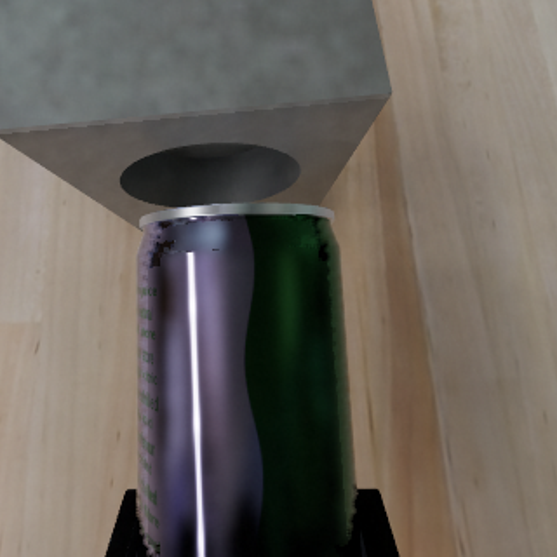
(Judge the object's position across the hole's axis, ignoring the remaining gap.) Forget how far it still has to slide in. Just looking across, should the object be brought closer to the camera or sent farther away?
farther away
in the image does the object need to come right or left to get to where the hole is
left
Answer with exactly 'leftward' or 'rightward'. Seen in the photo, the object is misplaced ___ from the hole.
rightward
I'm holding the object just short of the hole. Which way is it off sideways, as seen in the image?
Right.
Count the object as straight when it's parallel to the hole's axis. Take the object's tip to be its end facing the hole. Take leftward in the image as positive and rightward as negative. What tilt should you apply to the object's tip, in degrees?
3°
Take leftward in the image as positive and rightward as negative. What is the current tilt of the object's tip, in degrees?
-3°
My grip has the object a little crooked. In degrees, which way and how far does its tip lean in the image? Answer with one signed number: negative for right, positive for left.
-3°
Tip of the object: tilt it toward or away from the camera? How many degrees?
Away, 7°
